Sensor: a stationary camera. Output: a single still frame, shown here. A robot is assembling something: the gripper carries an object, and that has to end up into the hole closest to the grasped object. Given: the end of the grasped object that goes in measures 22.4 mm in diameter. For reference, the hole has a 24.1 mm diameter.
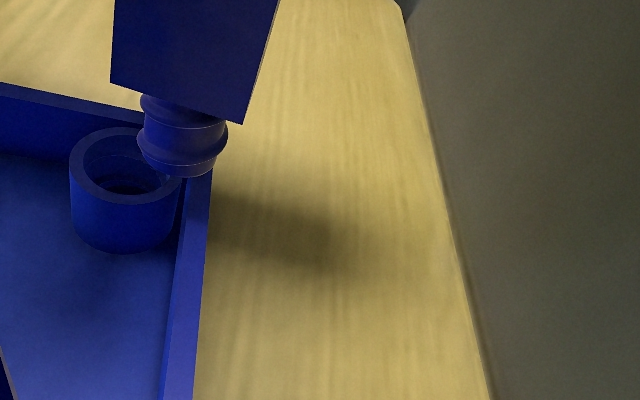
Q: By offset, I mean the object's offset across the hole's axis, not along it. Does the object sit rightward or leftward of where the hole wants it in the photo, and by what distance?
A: Rightward, 13.1 mm
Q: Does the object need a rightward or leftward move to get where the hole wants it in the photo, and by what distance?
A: Leftward, 13.1 mm
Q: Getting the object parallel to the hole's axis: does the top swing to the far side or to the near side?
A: near side
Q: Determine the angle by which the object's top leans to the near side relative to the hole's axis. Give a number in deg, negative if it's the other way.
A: -7
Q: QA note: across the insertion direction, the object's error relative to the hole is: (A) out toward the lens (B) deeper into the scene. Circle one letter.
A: A
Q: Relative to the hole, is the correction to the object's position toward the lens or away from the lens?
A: Away from the lens
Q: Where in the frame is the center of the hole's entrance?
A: (129, 163)
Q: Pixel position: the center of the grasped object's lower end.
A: (179, 154)
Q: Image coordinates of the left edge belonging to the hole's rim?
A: (83, 156)
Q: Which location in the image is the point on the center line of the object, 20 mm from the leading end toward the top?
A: (190, 92)
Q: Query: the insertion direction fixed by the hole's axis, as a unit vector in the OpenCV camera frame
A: [-0.35, 0.63, 0.69]
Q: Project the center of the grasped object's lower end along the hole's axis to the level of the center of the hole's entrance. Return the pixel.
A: (173, 185)
